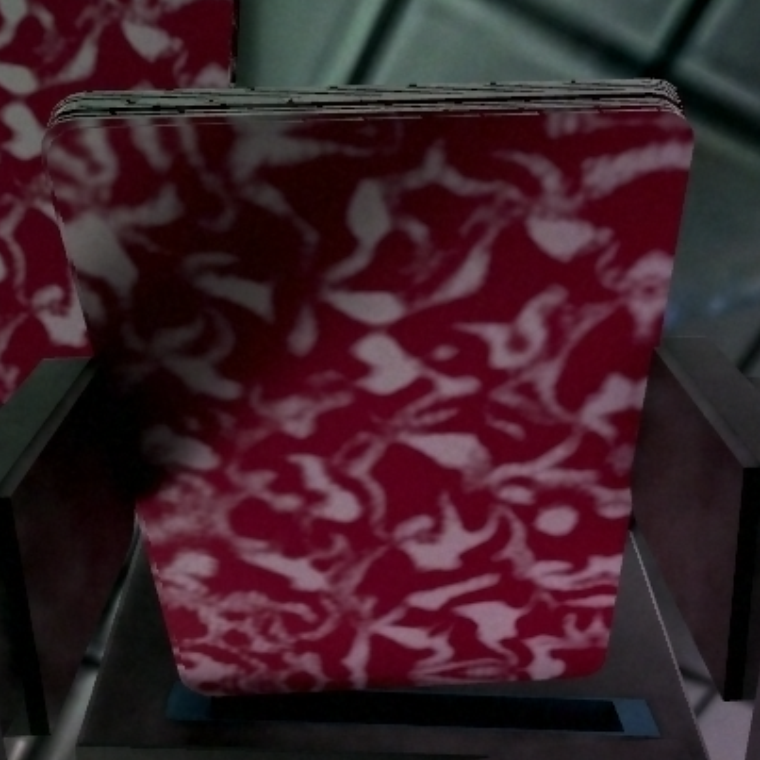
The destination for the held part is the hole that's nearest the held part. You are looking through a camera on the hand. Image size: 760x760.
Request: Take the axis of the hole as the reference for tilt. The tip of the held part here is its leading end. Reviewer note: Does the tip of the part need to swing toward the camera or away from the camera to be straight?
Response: The tip needs to swing 13.8° toward the camera.

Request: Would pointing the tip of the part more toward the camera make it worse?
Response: No

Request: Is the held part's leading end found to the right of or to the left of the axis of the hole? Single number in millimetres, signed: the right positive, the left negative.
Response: -3.8

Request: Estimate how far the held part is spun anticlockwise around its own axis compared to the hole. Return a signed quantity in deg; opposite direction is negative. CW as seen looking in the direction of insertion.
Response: 1.2

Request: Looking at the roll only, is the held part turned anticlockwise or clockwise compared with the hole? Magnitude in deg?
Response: Anticlockwise, 1.2°

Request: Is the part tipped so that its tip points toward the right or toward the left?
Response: Its tip points toward the right.

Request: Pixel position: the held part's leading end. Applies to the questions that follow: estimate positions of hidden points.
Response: (393, 674)

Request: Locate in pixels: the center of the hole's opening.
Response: (416, 708)

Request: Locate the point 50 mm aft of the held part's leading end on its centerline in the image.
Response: (383, 417)

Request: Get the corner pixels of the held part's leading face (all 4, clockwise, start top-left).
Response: (198, 670), (590, 651), (595, 678), (195, 698)

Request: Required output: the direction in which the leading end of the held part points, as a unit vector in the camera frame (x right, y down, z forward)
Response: [0.00, 0.74, 0.67]

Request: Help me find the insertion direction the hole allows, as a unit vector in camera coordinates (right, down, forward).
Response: [-0.10, 0.87, 0.48]

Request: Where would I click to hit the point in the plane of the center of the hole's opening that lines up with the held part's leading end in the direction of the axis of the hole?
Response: (390, 707)

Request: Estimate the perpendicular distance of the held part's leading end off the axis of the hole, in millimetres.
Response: 3.8 mm
